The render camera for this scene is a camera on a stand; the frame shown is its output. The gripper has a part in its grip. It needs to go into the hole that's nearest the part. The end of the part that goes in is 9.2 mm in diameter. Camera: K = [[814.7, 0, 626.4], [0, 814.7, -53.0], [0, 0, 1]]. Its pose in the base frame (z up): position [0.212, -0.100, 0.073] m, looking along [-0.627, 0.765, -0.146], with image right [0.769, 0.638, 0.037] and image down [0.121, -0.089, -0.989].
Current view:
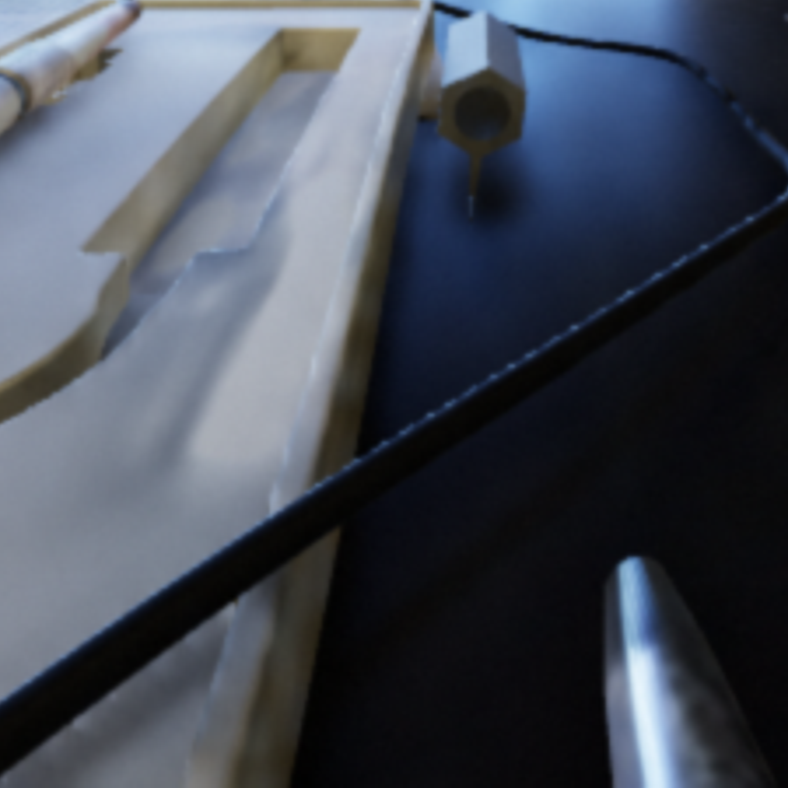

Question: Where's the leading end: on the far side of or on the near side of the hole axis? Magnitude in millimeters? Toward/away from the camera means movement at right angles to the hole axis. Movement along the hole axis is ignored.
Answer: near side, 2 mm
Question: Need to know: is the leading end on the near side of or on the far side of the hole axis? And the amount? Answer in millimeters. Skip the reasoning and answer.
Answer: near side, 2 mm
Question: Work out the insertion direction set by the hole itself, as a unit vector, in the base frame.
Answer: [-0.77, 0.64, 0.00]
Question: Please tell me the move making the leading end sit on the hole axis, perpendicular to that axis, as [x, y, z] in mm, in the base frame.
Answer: [-5.7, -6.8, -3.0]
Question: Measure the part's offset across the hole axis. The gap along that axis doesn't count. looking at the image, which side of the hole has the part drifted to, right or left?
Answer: right
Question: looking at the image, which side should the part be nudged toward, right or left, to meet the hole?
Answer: left
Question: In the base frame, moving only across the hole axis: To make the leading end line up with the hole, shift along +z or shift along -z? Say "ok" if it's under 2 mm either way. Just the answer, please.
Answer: -z
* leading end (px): (635, 585)
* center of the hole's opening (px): (482, 113)
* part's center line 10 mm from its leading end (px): (680, 752)
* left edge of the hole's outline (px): (453, 117)
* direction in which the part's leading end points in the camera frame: [-0.22, -0.10, 0.97]
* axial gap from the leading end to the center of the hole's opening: 95 mm
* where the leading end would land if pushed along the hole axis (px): (533, 95)
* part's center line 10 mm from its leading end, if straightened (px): (672, 761)
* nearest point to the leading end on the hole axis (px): (492, 647)
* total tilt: 4 degrees
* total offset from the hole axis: 9 mm
